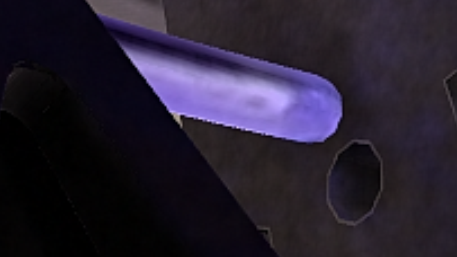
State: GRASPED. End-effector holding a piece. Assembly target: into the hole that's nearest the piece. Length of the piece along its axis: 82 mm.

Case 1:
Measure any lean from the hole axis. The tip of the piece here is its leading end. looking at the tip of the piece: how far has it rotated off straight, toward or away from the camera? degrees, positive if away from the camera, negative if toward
+4°
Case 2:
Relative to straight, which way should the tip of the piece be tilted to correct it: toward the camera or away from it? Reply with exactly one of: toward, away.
toward
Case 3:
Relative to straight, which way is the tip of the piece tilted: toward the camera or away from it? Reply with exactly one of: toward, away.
away
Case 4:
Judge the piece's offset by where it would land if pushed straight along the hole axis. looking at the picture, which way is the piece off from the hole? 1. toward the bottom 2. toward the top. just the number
2
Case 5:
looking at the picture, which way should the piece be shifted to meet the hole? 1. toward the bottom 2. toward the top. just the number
1
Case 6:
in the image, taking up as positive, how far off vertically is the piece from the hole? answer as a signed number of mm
+5.7 mm
